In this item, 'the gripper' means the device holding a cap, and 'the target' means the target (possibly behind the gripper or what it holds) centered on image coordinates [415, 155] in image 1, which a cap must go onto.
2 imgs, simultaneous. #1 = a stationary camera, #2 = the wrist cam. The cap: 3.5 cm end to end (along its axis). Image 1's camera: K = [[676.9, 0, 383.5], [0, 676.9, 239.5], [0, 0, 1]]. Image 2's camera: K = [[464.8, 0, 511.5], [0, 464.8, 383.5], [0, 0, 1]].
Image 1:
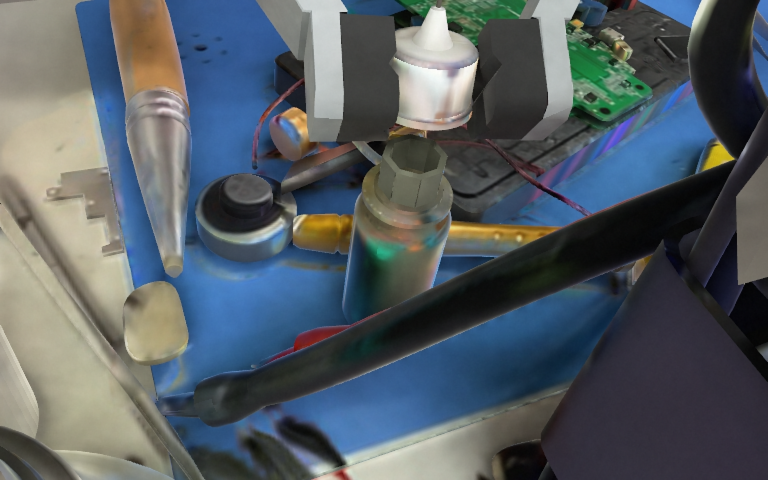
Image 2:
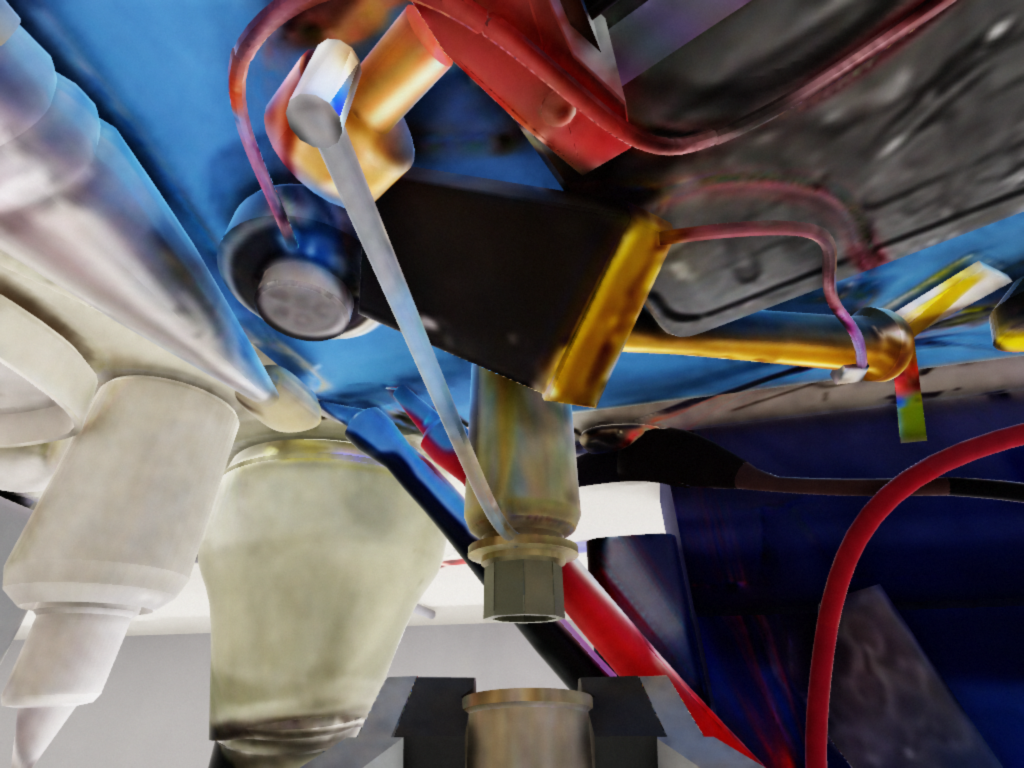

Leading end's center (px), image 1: (422,104)
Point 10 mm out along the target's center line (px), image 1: (423,117)
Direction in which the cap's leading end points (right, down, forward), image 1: [-0.10, 0.76, 0.64]
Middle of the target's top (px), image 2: (524,619)
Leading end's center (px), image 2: (527,699)
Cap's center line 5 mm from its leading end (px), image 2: (528,740)
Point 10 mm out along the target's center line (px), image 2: (525,689)
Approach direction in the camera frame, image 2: [-0.01, -0.84, 0.54]
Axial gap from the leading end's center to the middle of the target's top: 1.12 cm
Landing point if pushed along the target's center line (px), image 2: (525,617)
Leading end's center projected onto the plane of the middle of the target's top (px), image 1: (414,147)

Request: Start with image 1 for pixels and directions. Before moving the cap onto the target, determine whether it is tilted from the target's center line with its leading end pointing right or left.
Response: Right

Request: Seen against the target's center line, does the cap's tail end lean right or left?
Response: Left

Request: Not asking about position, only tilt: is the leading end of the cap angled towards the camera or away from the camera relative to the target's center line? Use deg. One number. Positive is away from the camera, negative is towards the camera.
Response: -9

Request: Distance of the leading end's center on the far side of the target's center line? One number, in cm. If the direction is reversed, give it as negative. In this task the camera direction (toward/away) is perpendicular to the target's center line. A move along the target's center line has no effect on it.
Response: 0.26

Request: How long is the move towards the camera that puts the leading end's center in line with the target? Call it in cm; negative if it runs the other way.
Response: 0.26

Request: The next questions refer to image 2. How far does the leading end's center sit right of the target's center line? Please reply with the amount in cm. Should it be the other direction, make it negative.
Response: 0.03
